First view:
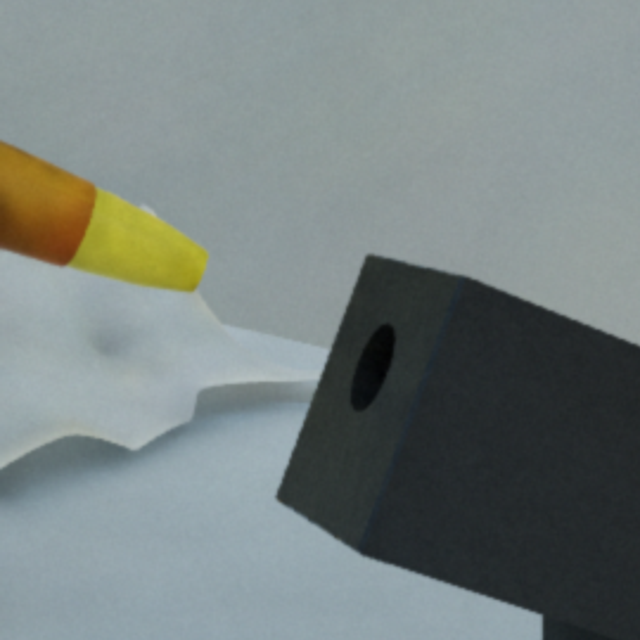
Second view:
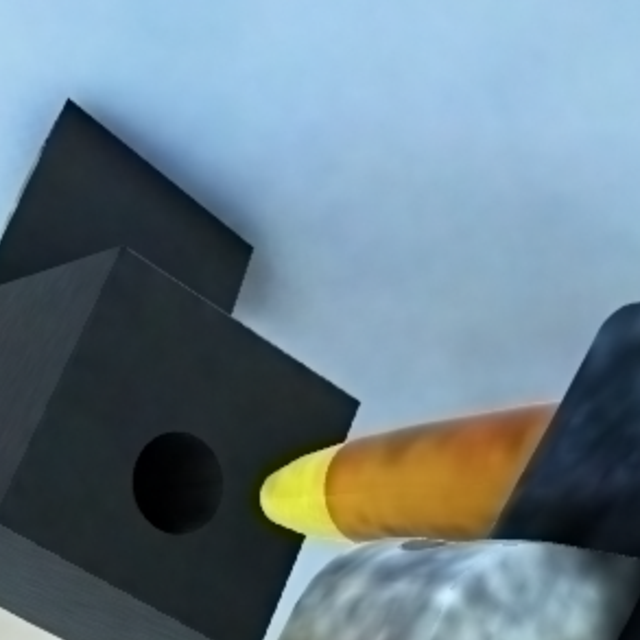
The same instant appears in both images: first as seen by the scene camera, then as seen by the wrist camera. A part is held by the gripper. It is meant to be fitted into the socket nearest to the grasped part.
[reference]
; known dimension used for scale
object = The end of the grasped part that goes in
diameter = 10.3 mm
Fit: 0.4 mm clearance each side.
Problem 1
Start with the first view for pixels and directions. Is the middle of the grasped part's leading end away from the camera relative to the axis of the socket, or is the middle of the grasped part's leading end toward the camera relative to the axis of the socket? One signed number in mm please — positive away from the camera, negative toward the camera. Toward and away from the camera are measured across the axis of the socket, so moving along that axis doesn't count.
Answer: -0.3
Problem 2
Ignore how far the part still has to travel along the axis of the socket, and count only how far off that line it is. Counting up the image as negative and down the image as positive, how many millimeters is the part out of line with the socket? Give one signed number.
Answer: -3.3 mm
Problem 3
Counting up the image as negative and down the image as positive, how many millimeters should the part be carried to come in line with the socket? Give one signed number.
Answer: +3.3 mm
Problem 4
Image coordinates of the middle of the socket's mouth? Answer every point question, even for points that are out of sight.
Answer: (372, 367)
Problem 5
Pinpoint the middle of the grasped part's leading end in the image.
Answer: (202, 273)
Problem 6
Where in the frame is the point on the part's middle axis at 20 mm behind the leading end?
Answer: (33, 208)
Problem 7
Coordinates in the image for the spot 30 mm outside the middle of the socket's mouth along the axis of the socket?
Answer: (134, 278)
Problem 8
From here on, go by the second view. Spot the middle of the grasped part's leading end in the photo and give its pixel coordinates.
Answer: (280, 498)
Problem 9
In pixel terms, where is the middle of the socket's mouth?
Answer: (178, 483)
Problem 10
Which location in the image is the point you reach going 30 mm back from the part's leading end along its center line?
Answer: (471, 481)
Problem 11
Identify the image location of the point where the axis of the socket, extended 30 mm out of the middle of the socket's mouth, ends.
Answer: (334, 465)
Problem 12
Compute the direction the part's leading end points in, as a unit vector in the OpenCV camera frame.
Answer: [-0.59, 0.06, 0.80]
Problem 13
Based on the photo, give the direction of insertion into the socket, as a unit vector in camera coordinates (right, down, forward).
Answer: [-0.59, 0.06, 0.81]
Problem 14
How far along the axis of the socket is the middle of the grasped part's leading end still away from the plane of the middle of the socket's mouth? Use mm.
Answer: 23.1 mm
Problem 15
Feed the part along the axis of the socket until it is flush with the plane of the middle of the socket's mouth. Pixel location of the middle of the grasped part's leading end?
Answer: (164, 508)
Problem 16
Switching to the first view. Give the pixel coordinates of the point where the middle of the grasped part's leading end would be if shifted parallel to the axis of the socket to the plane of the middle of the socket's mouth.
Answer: (383, 342)
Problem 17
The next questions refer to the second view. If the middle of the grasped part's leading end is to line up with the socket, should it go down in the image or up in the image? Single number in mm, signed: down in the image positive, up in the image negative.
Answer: -2.6
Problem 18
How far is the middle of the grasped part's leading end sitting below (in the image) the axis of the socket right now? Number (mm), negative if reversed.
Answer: 2.6
